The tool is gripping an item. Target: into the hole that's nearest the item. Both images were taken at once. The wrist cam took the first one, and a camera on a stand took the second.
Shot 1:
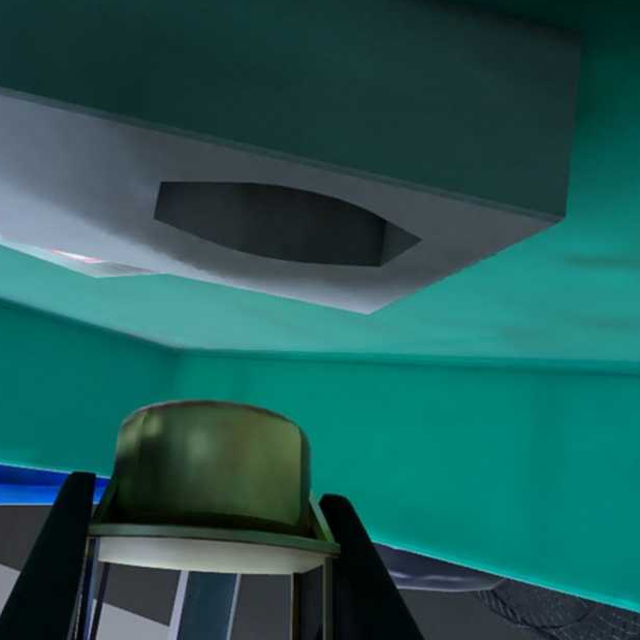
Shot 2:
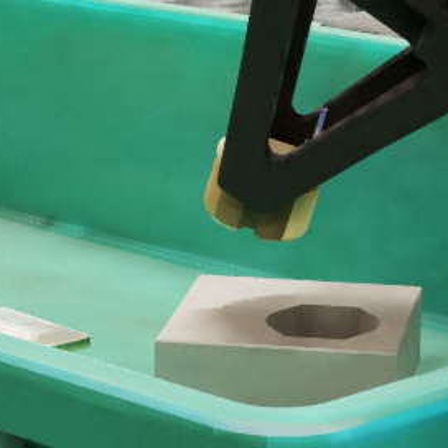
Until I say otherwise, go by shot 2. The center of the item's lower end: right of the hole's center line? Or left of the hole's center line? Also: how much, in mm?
17.9 mm left
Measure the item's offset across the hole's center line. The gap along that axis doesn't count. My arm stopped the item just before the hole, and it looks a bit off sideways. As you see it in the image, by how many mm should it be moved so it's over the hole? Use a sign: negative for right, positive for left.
-17.9 mm
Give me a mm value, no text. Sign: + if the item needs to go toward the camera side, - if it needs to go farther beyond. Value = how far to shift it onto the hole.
4.1
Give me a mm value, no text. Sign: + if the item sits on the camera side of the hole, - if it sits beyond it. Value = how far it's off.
-4.1
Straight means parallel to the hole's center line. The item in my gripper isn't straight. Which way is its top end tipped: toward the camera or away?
Toward the camera.
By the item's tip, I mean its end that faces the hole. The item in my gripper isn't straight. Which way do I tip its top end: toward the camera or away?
Away from the camera.
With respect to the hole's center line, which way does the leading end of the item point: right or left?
left
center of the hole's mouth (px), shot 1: (280, 228)
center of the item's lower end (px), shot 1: (214, 425)
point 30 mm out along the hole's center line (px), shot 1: (238, 481)
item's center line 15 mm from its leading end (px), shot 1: (206, 537)
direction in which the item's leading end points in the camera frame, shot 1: [0.04, -0.89, 0.45]
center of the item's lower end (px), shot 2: (252, 223)
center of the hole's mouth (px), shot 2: (322, 321)
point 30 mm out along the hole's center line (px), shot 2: (325, 203)
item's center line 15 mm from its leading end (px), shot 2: (269, 168)
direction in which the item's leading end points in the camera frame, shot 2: [-0.27, 0.89, 0.37]
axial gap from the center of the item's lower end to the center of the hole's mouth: 23.7 mm
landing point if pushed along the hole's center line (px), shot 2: (250, 315)
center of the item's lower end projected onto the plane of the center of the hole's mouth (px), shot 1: (243, 260)
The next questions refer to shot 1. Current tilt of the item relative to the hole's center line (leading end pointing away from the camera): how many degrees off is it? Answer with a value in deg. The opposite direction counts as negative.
16
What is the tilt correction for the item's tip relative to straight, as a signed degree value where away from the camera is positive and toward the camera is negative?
-16°
